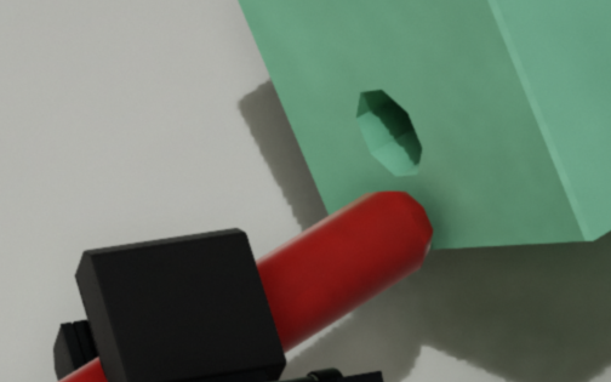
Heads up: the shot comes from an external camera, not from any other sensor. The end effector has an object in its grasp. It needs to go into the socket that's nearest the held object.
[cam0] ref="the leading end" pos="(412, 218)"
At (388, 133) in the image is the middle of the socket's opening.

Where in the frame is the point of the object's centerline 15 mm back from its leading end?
(316, 278)
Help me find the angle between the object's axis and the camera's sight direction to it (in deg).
59
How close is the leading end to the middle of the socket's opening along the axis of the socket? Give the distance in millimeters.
2 mm
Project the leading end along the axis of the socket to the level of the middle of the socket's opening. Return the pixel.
(426, 210)
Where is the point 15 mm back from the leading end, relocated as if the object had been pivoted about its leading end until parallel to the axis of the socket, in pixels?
(315, 275)
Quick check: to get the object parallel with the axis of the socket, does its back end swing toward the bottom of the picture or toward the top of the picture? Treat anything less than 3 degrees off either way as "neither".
neither
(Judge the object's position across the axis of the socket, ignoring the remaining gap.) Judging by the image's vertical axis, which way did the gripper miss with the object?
Down
